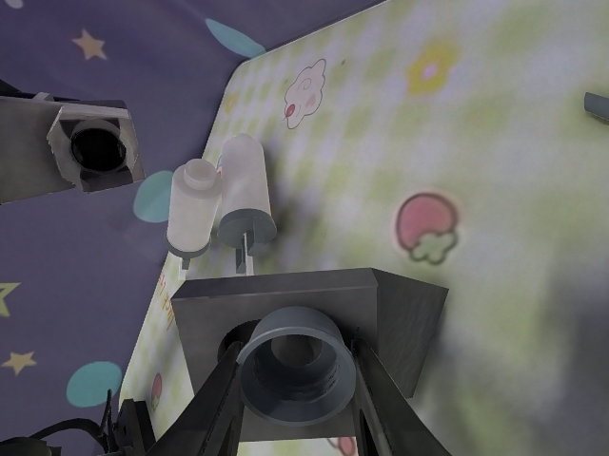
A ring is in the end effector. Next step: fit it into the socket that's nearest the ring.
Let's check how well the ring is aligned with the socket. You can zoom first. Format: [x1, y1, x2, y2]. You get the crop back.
[200, 186, 470, 456]
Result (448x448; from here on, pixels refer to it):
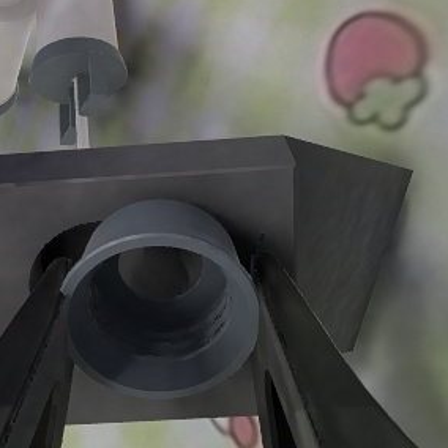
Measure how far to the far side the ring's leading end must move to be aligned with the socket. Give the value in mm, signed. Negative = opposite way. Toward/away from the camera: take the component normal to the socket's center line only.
+9.3
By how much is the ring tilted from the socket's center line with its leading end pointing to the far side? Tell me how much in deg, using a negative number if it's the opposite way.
0
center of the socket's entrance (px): [110, 290]
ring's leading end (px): [160, 263]
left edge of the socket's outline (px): [28, 281]
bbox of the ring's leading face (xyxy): [84, 197, 236, 323]
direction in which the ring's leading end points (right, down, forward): [0.00, -0.30, 0.95]
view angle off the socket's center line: 43°
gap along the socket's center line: 1.3 mm
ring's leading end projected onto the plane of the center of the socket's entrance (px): [161, 259]
